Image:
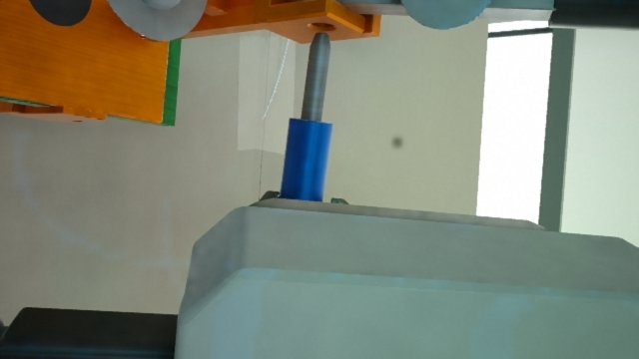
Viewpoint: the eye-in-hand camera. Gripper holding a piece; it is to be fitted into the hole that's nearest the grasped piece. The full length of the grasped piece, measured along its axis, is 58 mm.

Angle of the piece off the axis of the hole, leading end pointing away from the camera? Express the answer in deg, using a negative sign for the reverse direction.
-7
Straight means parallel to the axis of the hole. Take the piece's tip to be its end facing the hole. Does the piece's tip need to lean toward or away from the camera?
It needs to lean away from the camera.
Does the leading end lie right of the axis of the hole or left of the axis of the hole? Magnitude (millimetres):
0.2 mm right
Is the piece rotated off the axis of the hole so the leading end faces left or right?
Right
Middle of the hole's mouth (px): (322, 26)
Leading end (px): (322, 33)
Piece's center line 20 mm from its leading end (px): (313, 105)
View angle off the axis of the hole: 76°
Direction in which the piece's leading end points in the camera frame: [0.13, -0.98, -0.12]
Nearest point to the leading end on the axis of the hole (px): (321, 32)
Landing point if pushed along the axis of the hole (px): (323, 26)
